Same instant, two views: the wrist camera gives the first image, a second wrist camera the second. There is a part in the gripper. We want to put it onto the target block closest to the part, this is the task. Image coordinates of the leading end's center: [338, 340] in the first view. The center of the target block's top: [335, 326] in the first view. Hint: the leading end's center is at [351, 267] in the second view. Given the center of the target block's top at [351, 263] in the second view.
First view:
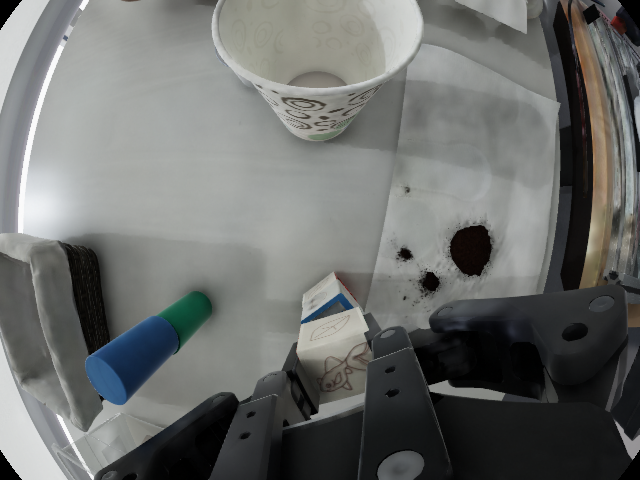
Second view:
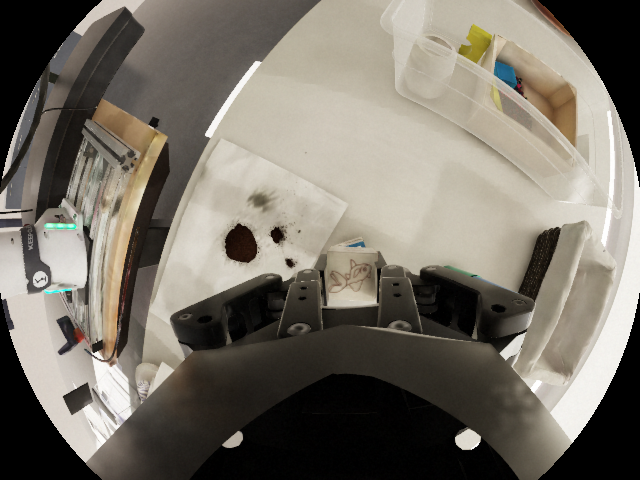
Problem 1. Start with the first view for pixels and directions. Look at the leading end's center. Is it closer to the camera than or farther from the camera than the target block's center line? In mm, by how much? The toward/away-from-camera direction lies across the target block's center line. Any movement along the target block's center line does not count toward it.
Farther, 0.2 mm
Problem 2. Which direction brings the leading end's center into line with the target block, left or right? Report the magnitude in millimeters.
Left, 0.1 mm
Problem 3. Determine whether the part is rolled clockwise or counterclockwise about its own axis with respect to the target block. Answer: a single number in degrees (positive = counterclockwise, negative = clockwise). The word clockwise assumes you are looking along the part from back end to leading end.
-20
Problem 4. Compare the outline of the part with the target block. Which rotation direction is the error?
Clockwise
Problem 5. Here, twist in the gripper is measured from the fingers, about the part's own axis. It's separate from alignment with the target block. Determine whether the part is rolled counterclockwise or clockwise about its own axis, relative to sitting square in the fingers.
Clockwise
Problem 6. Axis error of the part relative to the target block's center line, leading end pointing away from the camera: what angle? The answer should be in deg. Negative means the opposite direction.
+1
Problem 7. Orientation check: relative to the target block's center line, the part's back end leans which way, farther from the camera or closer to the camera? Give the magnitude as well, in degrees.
Closer, 1°
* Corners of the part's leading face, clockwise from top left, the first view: [300, 323], [358, 306], [373, 355], [319, 371]
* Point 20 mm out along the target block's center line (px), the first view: [338, 342]
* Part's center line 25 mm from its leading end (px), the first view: [342, 366]
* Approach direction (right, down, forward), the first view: [-0.01, -0.10, 1.00]
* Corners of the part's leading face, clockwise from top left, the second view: [331, 245], [373, 247], [370, 288], [329, 285]
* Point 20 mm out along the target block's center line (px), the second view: [351, 268]
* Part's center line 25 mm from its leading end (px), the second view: [351, 275]
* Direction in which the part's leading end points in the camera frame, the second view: [0.13, -0.08, 0.99]
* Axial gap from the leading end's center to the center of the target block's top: 17.9 mm
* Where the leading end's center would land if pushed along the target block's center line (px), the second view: [351, 263]
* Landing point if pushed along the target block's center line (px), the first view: [336, 326]
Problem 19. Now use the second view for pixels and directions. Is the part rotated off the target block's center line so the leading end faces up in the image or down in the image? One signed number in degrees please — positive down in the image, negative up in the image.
-1
